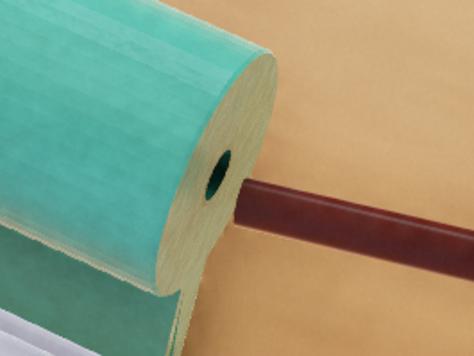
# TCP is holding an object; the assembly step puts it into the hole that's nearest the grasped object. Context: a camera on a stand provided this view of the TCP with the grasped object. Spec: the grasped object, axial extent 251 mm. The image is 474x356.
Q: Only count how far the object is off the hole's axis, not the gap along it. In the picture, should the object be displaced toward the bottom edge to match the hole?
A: No
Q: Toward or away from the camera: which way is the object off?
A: Toward the camera
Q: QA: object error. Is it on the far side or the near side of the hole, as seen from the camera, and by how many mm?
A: Near side, 2.8 mm
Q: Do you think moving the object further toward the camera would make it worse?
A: Yes
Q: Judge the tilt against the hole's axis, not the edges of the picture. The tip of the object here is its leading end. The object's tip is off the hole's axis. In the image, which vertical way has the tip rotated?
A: Down
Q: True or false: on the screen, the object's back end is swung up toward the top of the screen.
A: True
